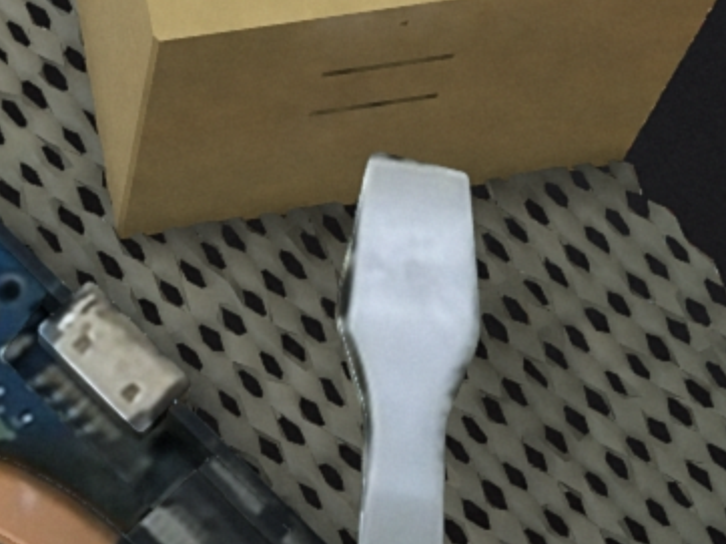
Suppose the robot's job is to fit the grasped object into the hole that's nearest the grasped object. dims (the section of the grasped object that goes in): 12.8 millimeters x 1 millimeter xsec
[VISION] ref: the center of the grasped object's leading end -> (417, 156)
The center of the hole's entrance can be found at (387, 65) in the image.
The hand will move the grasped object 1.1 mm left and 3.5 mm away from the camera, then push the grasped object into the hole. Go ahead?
No. Swing the grasped object's tail end 13° right and 3° away from the camera, pivoting on its leading end. Roll it 7° counterclockwise, as seen from its tail end. Then make that move, and guide it straight in.
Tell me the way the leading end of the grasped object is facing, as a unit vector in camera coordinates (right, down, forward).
[0.04, -0.94, 0.33]
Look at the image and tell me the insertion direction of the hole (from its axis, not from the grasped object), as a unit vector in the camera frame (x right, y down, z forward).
[-0.19, -0.94, 0.29]
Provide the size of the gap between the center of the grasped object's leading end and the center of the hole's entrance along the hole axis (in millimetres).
10.6
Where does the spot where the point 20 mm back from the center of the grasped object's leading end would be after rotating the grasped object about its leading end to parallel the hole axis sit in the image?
(457, 356)
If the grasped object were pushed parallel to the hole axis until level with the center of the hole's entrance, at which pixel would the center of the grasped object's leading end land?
(397, 53)
